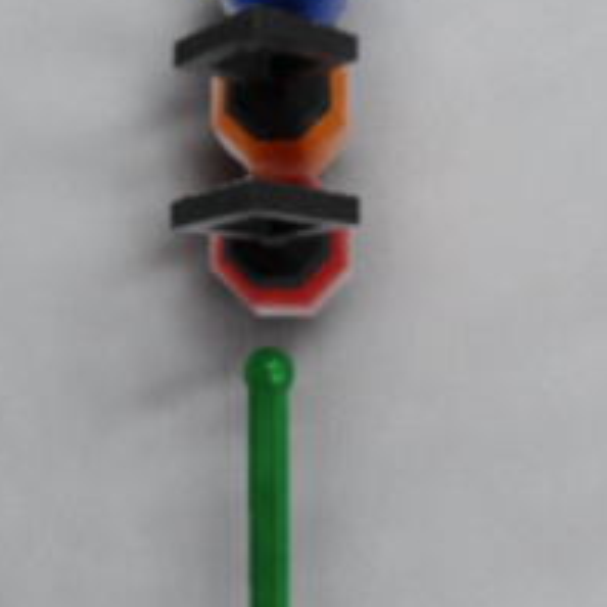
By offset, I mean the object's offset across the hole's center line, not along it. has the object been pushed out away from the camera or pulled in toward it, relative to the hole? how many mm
pushed out away from the camera, 3.1 mm
